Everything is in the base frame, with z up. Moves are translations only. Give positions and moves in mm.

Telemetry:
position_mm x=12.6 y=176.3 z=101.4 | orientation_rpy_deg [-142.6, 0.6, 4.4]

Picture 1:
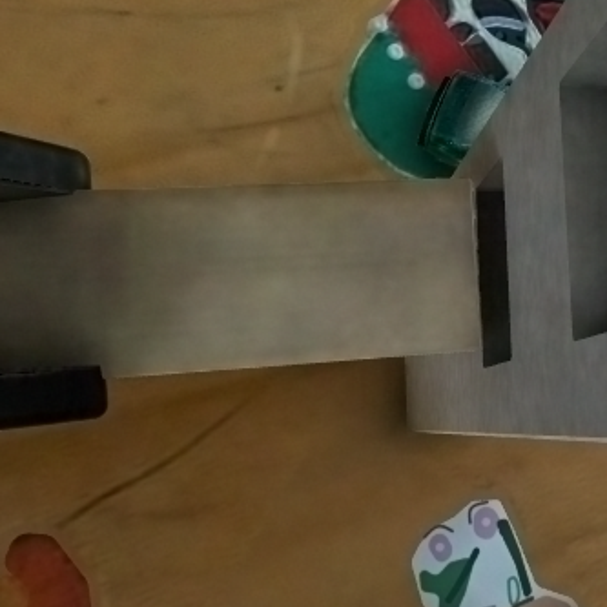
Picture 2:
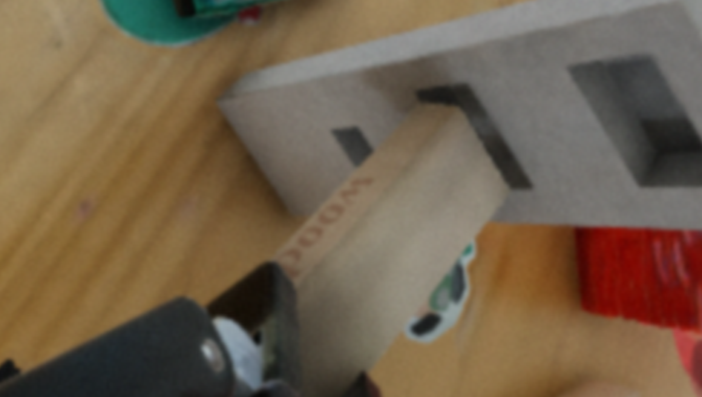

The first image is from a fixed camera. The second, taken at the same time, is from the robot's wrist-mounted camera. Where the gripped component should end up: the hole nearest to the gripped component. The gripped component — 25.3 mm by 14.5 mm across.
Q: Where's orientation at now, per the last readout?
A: [-142.6, 0.6, 4.4]
